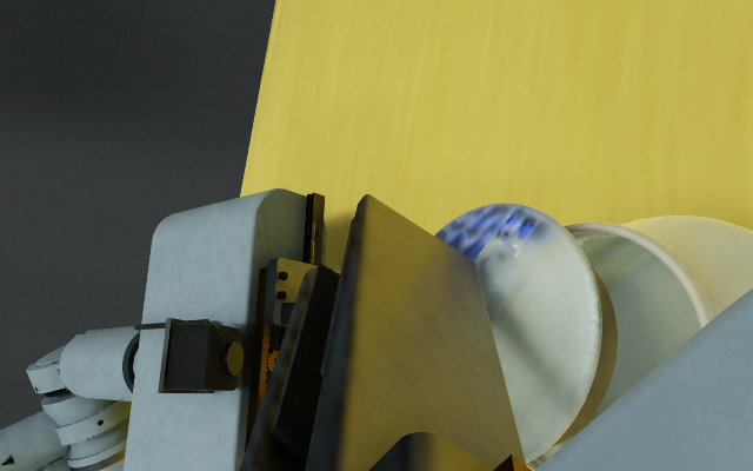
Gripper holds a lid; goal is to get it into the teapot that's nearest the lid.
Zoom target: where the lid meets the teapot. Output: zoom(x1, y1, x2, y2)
zoom(270, 1, 740, 471)
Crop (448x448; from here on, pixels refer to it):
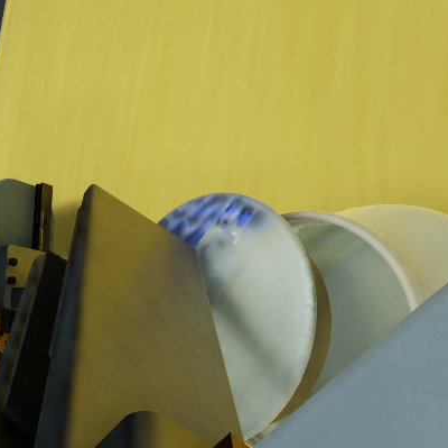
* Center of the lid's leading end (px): (240, 324)
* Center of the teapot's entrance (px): (290, 332)
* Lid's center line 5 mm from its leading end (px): (228, 321)
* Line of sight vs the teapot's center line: 32 deg
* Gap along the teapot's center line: 2.8 mm
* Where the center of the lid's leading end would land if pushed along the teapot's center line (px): (246, 325)
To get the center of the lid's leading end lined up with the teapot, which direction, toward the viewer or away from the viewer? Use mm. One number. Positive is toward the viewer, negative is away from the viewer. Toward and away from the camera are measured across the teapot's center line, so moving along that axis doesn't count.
13.2
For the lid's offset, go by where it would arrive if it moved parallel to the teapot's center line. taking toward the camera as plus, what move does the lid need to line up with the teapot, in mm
+13.2 mm
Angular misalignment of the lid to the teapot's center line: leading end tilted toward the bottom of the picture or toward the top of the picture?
Down
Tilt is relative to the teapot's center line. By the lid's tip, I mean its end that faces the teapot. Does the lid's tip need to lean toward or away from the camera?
It needs to lean away from the camera.
